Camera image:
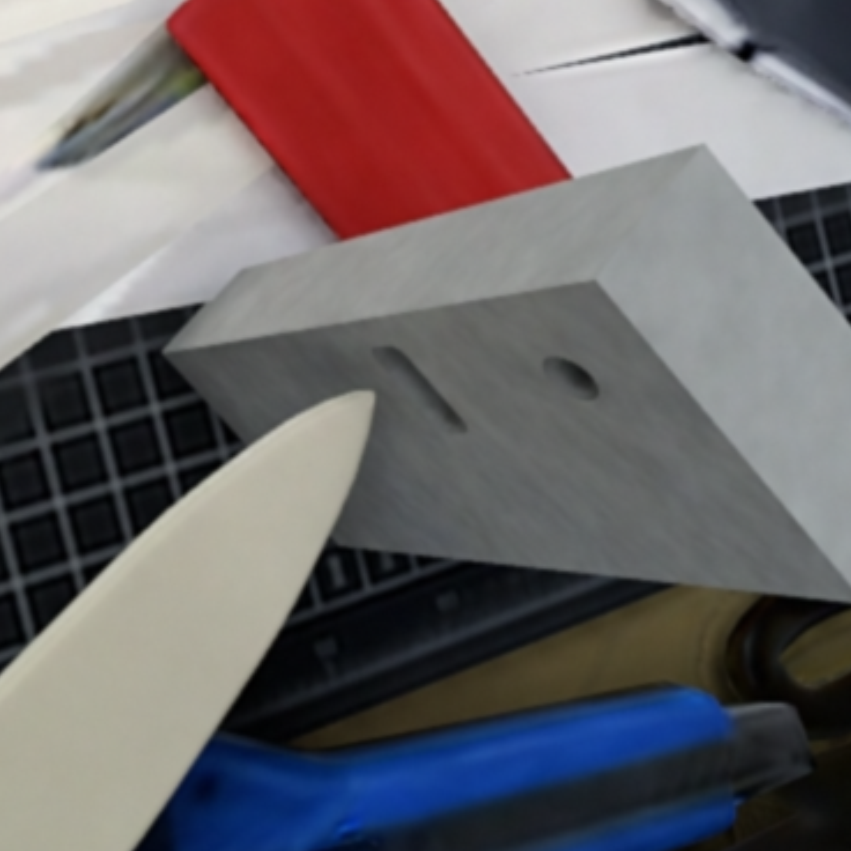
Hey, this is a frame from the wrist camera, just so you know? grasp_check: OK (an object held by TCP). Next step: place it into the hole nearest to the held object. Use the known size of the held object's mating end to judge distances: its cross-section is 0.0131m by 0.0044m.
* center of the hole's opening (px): (419, 390)
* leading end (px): (368, 391)
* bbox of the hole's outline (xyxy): [372, 345, 467, 433]
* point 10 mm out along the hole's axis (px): (372, 447)
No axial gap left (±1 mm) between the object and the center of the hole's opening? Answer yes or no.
no
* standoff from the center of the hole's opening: 3 mm
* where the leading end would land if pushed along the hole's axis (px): (382, 375)
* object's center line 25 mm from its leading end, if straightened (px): (247, 535)
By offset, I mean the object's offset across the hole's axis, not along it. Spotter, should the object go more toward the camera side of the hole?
Yes
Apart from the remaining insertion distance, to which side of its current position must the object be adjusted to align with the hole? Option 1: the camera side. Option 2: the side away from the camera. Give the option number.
1
